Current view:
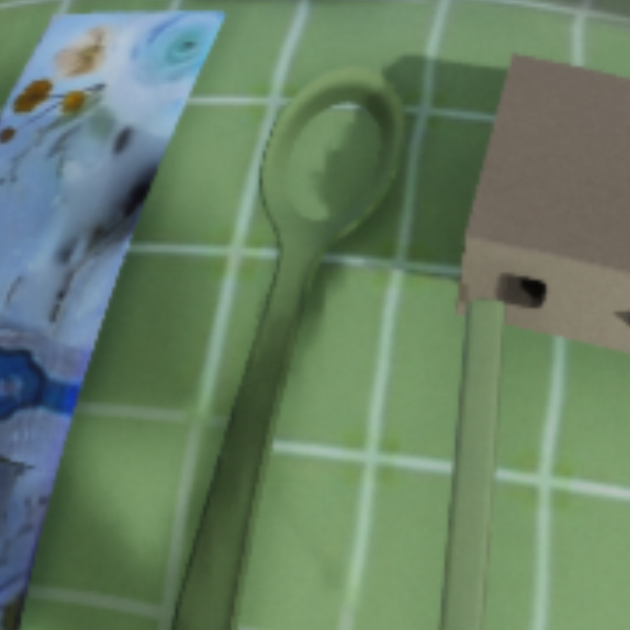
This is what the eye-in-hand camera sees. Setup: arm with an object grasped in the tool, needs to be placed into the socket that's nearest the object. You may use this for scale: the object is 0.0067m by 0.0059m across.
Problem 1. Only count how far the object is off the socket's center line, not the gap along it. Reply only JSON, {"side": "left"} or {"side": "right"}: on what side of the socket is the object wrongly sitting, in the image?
{"side": "left"}
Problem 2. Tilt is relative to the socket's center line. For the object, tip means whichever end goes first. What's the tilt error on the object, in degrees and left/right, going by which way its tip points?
6° left
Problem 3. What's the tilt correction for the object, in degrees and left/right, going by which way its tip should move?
6° right
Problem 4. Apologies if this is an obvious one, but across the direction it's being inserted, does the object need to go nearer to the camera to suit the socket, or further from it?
further
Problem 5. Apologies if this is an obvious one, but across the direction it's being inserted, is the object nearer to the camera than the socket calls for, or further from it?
nearer
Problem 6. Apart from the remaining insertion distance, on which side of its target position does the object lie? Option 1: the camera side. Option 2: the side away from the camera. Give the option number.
1
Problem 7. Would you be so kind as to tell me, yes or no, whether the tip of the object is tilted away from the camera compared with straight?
Yes
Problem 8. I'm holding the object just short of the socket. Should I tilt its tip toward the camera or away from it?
Toward the camera.
